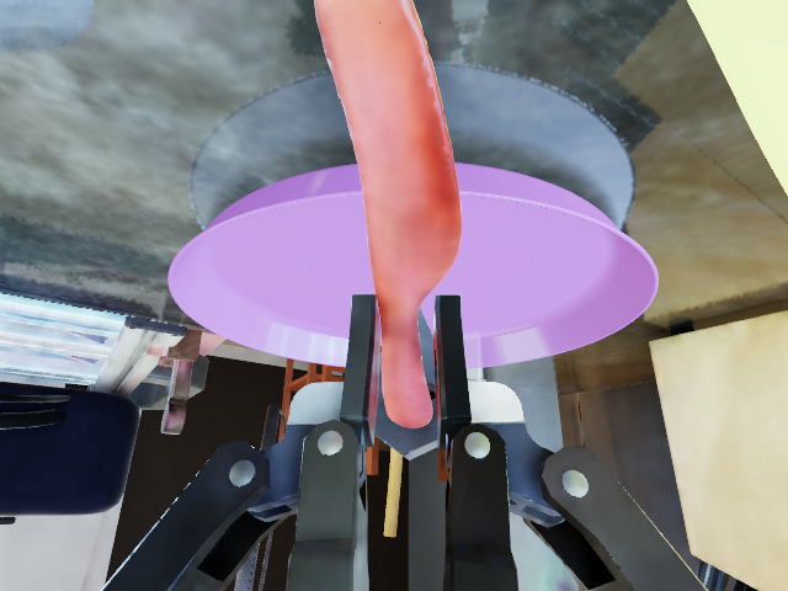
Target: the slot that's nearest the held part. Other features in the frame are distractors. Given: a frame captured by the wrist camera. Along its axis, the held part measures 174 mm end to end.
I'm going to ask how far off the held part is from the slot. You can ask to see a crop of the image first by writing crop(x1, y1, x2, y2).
crop(320, 330, 520, 530)
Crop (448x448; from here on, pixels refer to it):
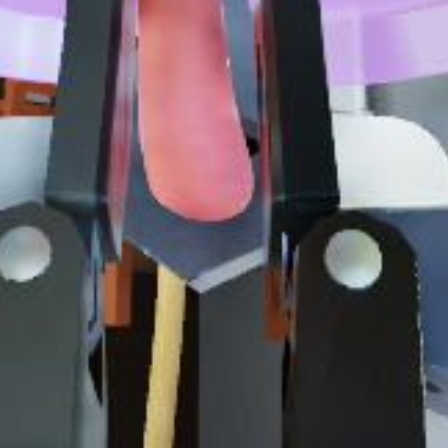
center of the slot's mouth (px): (199, 134)
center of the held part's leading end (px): (202, 215)
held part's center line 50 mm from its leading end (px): (197, 91)
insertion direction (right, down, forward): [0.12, 0.38, 0.92]
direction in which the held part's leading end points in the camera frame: [0.04, 0.60, 0.80]
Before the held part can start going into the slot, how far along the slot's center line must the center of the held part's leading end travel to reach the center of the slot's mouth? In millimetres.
Unclear from nearly end-on: roughly 0 to 12 mm. A side view would help.
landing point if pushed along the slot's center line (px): (202, 215)
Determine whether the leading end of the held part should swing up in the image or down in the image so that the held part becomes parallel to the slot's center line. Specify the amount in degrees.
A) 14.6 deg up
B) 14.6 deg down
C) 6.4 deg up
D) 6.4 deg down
A
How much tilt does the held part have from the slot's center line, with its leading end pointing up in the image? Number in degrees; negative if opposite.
-14.6
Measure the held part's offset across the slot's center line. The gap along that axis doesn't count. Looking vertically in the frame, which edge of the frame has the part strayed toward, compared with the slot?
The bottom edge
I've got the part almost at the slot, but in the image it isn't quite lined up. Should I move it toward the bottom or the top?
top
